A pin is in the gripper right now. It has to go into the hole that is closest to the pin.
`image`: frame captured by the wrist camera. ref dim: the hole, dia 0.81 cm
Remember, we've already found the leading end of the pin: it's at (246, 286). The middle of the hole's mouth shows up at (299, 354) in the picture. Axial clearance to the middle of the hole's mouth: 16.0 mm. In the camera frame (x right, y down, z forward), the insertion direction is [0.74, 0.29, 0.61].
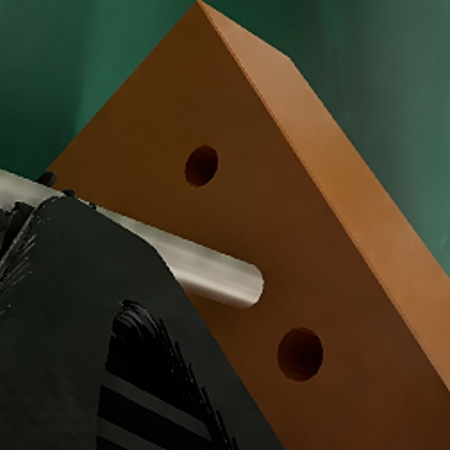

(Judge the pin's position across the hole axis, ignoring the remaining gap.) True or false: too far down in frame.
False

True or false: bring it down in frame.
True

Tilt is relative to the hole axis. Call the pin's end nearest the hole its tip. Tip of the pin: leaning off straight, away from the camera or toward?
Away

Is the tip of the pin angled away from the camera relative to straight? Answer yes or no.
yes

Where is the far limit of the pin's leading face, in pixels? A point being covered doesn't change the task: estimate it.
(228, 281)

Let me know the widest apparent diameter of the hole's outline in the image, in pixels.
54

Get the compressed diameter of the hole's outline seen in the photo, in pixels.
45

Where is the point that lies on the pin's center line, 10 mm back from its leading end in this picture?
(202, 271)

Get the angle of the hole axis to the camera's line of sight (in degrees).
35

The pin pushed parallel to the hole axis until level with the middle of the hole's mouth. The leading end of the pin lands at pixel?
(313, 309)
